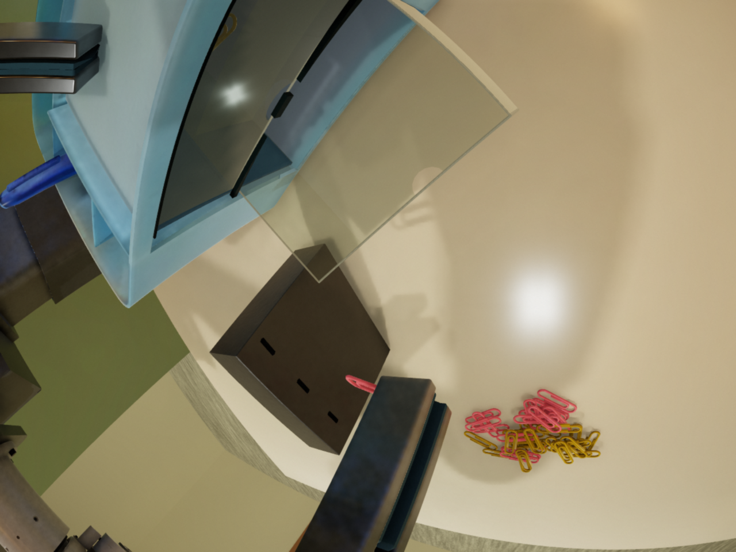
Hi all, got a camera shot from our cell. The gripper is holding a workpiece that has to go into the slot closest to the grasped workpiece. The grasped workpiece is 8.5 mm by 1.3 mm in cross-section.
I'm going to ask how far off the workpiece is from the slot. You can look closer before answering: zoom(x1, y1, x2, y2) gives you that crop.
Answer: zoom(290, 310, 410, 430)
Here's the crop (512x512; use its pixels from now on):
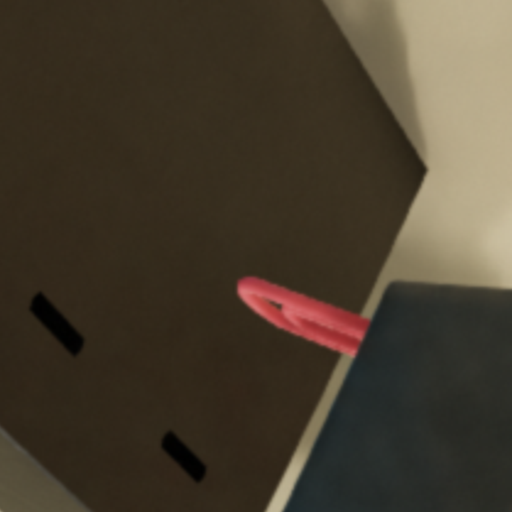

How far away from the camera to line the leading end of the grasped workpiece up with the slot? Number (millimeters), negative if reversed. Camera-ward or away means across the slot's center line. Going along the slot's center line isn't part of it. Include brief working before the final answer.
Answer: Leading end at (244, 294), slot at (57, 324)
Gap along the axis ≈ 24.2 mm
Pushed straight in, it lands at (72, 274)
Its miss has a component of 8.2 px away from the camera
Scale that way ≈ 6.61 px/mm
Offset = 8.2 / 6.61 = 1.2 mm
Final answer: -1.2

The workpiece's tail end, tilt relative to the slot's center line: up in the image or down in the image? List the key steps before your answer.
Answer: Leading end at (244, 294)
10 mm back along its center line: (316, 321)
If it were straight, that would be at (327, 302)
The difference has a component of 21.0 px down in the image
At about 10.53 px/mm, that's 21.0 / 10.53 = 2.0 mm
Its tail end leans asin(2.0 / 10) = 12° that way, so its leading end points up in the image
Final answer: Down

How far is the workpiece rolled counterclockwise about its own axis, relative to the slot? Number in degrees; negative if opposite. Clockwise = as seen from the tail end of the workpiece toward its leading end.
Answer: 4

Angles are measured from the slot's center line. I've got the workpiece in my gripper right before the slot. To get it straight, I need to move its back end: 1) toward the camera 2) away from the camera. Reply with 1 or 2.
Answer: 2
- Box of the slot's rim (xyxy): [30, 293, 83, 355]
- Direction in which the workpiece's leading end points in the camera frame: [-0.71, -0.05, 0.70]
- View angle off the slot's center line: 44 degrees
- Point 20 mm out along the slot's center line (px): (197, 345)
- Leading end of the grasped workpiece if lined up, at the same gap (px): (230, 350)
